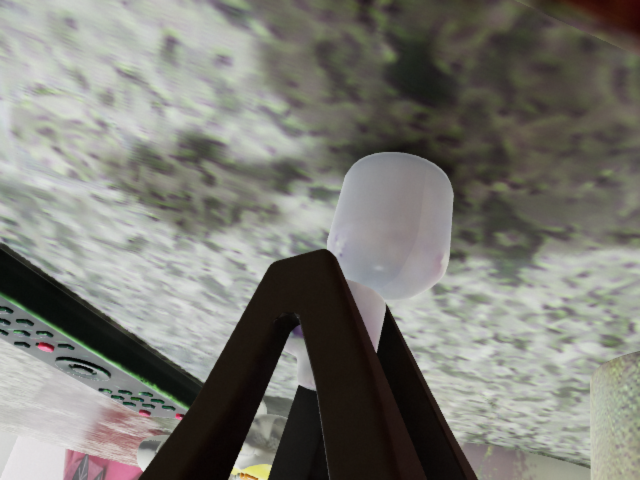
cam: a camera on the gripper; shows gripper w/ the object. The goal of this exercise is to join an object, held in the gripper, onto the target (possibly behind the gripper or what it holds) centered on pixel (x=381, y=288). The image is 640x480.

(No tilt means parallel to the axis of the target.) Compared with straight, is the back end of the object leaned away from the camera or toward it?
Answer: Away from the camera

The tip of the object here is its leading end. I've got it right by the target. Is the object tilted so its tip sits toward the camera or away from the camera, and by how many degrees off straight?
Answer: Tip toward the camera, 5.3°

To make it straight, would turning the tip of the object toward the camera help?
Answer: No

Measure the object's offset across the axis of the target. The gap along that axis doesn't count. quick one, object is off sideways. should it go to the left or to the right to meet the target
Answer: to the right

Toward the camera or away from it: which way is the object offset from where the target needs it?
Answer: Toward

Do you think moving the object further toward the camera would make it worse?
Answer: Yes

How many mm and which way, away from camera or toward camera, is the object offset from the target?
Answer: 9.3 mm toward the camera.
